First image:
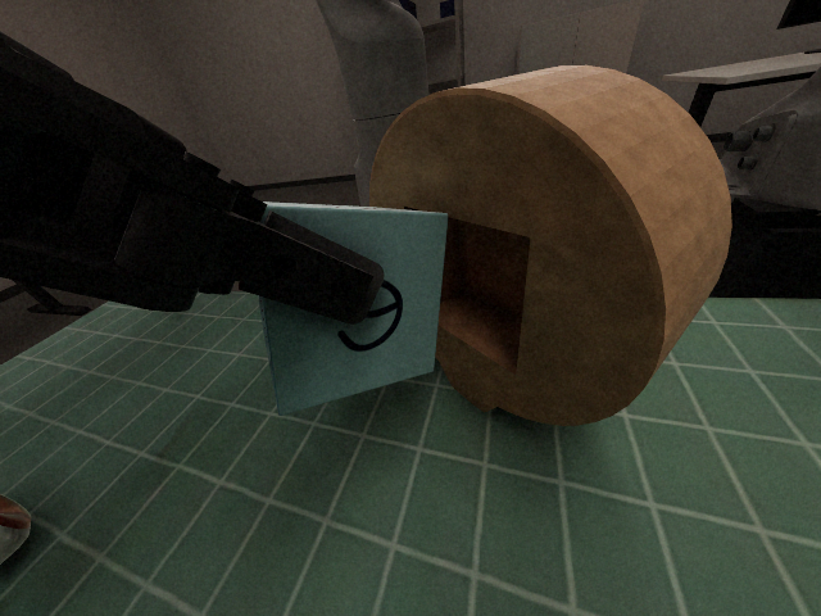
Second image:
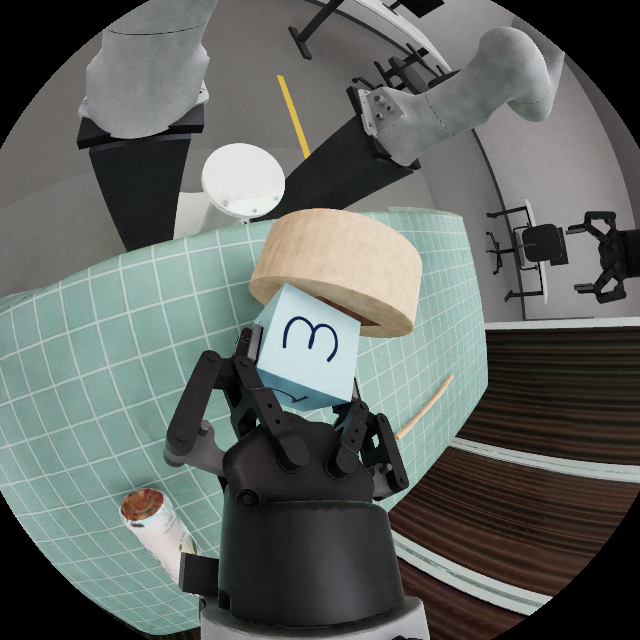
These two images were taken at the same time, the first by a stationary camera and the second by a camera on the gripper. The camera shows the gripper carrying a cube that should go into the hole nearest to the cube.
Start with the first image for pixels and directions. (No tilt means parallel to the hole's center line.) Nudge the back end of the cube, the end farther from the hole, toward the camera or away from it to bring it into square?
Away from it
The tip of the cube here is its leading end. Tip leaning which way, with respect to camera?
Away from the camera.
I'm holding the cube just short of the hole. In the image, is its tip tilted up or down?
Down
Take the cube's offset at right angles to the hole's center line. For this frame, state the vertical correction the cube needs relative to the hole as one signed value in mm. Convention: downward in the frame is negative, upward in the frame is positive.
-18 mm
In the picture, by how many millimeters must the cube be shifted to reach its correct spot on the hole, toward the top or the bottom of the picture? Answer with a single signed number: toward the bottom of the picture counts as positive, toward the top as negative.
+18 mm
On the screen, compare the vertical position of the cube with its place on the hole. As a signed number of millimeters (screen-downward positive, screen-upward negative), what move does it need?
+18 mm
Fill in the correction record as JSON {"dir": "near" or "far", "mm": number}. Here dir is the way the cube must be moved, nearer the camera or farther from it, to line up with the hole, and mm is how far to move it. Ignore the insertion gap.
{"dir": "near", "mm": 18}
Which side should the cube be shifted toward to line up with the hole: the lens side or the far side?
the lens side
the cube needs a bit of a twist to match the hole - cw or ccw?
cw
